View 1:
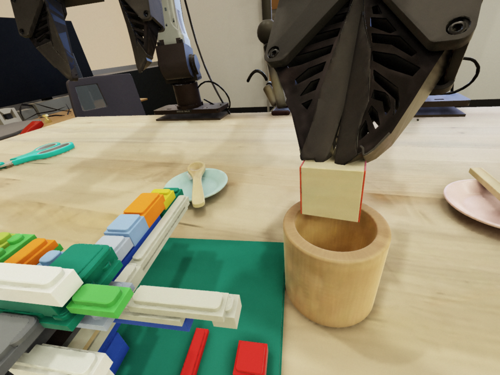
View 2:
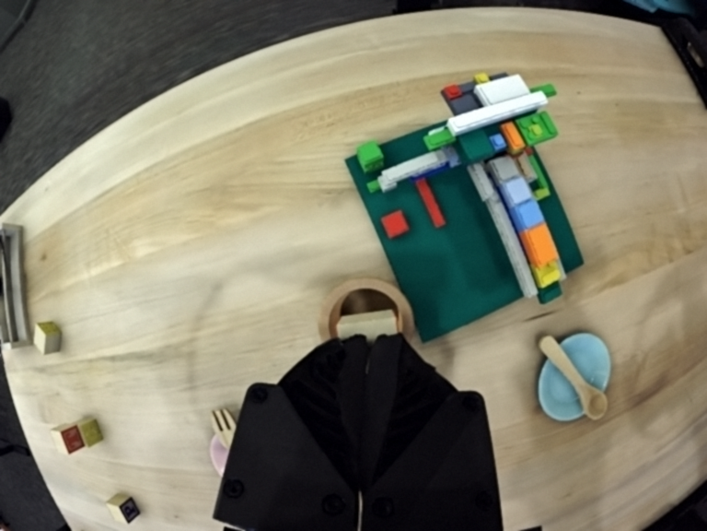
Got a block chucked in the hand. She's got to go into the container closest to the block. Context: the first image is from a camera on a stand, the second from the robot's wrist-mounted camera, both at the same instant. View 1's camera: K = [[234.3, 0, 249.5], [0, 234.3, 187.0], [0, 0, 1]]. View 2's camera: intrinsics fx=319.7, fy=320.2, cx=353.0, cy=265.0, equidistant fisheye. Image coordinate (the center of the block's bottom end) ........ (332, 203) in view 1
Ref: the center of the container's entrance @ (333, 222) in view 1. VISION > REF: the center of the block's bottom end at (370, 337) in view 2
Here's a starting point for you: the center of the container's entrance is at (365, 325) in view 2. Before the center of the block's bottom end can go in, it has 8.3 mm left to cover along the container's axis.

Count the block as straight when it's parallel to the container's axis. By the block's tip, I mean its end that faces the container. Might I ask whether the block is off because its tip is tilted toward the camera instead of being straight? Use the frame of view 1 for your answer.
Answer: Yes
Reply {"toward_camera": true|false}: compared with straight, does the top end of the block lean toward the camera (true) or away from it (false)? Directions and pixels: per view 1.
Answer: {"toward_camera": false}
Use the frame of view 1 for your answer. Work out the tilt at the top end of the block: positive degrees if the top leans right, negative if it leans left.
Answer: -2°
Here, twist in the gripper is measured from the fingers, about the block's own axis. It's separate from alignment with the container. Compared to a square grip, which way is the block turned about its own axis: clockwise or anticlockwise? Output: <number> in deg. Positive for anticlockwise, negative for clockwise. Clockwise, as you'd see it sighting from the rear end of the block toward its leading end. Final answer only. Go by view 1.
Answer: 10
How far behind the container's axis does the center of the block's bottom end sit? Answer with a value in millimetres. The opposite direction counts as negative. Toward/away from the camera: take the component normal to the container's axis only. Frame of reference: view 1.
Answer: 6.3
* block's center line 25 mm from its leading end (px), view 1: (334, 164)
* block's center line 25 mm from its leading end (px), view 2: (370, 348)
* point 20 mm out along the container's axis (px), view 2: (363, 330)
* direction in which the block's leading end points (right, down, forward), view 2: [0.06, 0.01, 1.00]
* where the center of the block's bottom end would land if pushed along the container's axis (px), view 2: (370, 334)
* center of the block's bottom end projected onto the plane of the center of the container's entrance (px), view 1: (331, 215)
